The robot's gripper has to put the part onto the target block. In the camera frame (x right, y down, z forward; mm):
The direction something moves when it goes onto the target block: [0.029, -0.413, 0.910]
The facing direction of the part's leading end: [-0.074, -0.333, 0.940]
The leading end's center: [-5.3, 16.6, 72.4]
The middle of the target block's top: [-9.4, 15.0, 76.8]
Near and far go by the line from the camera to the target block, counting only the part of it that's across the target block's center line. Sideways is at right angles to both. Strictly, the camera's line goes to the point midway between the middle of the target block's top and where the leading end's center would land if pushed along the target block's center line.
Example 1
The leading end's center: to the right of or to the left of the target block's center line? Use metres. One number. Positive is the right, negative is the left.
0.0041
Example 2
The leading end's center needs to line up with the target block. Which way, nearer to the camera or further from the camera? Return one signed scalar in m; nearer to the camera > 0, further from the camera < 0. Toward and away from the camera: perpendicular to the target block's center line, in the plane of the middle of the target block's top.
-0.0011
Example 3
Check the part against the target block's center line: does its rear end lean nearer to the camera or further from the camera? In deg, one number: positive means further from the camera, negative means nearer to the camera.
-6
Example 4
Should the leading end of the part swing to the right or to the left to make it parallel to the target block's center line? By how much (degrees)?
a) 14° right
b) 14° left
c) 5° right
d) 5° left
c
